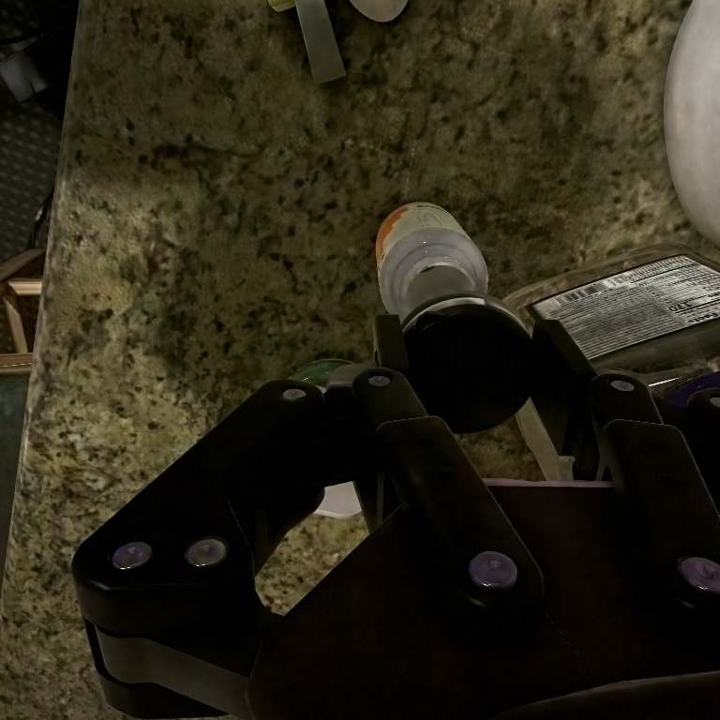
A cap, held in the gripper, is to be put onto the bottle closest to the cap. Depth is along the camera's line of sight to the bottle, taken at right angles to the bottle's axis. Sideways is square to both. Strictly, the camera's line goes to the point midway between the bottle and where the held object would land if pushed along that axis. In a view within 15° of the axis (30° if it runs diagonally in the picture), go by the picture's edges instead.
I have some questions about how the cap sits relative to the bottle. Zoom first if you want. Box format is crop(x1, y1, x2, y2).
crop(250, 100, 610, 460)
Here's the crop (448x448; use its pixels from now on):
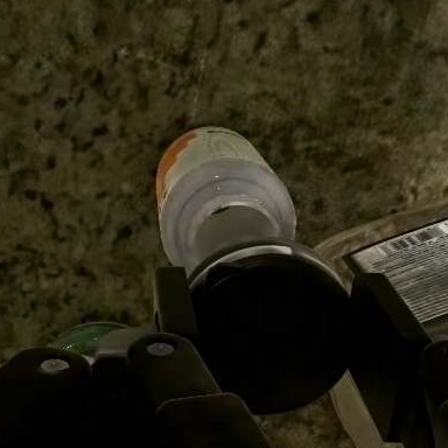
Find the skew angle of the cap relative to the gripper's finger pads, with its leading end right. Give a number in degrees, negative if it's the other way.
1
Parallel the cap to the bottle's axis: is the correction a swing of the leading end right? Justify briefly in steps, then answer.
Leading end at (260,314)
10 mm back along its center line: (265,335)
If it were straight, that would be at (266,332)
The difference has a component of 2.2 px left
At about 4.49 px/mm, that's 2.2 / 4.49 = 0.5 mm
Its rear end leans asin(0.5 / 10) = 3° that way, so its leading end points right
Answer: No
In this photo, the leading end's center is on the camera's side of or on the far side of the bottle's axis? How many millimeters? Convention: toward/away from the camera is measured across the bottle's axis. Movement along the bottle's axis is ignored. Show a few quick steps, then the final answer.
Leading end at (260,314), bottle at (235,247)
Gap along the axis ≈ 78.0 mm
Pushed straight on, it lands at (224,223)
Its miss has a component of 26.1 px towards the camera
Scale that way ≈ 2.82 px/mm
Offset = 26.1 / 2.82 = 9.3 mm
Answer: 9.3 mm to the camera's side
